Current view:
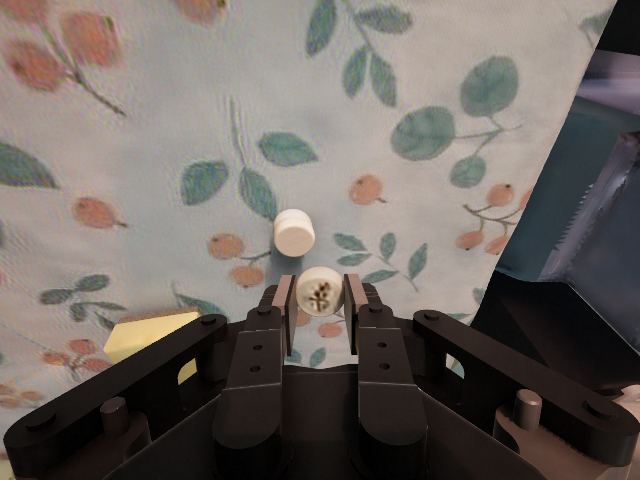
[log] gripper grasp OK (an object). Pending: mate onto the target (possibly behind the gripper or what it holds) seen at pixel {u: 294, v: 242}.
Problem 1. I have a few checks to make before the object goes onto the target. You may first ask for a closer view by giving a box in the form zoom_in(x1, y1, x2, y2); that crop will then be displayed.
zoom_in(260, 210, 390, 340)
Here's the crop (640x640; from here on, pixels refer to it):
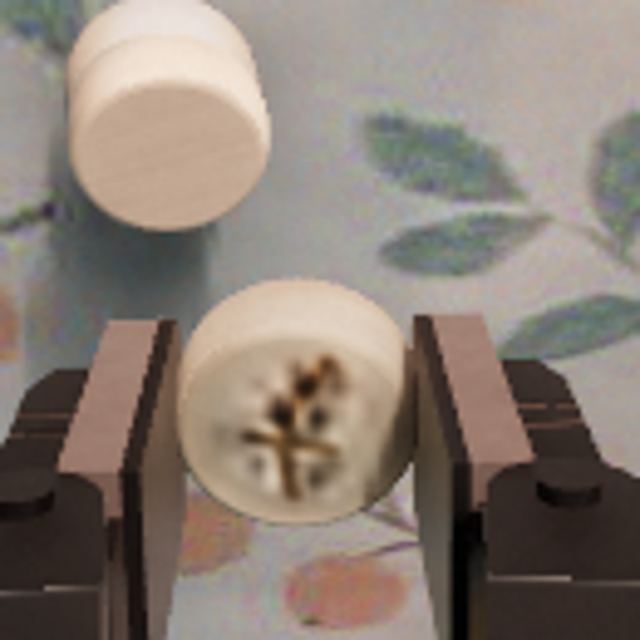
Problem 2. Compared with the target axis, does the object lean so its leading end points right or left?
Right
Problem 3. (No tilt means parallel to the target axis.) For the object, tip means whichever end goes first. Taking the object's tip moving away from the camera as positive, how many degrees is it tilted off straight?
12.3°
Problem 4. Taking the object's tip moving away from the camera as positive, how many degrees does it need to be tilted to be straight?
-12.3°
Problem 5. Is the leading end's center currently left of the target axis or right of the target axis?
Right
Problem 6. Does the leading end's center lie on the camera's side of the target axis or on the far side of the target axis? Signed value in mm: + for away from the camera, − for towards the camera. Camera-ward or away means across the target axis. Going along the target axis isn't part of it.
0.7
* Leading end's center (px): [297, 376]
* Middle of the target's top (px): [169, 159]
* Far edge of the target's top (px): [178, 235]
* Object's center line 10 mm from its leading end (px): [296, 432]
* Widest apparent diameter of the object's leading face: 235 px
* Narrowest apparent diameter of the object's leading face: 198 px
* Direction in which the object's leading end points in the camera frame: [0.01, -0.42, 0.91]
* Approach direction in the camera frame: [-0.09, -0.59, 0.80]
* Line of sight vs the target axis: 36.9 degrees
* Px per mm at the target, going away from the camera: 6.6
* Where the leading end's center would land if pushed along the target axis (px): [268, 155]
